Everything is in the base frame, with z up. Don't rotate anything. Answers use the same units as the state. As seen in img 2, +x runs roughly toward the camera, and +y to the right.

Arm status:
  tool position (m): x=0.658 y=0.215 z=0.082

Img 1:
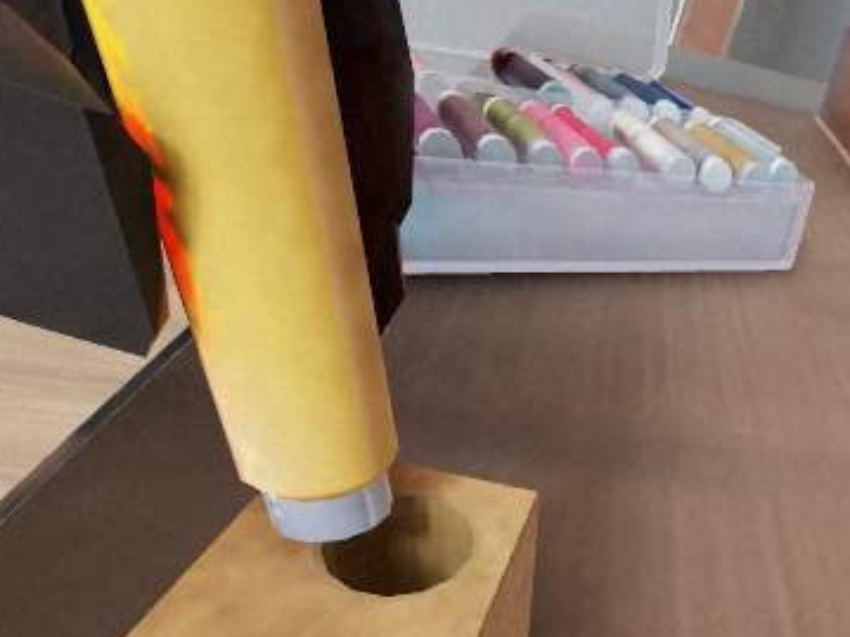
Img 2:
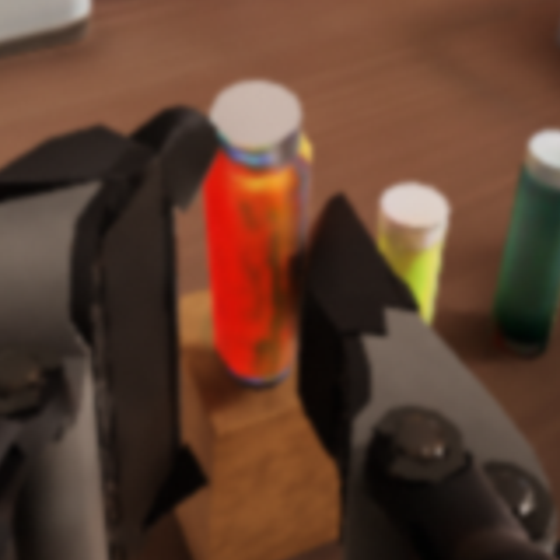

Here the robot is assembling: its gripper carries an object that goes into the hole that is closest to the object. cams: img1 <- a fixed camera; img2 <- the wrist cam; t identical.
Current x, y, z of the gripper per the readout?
x=0.658 y=0.215 z=0.082
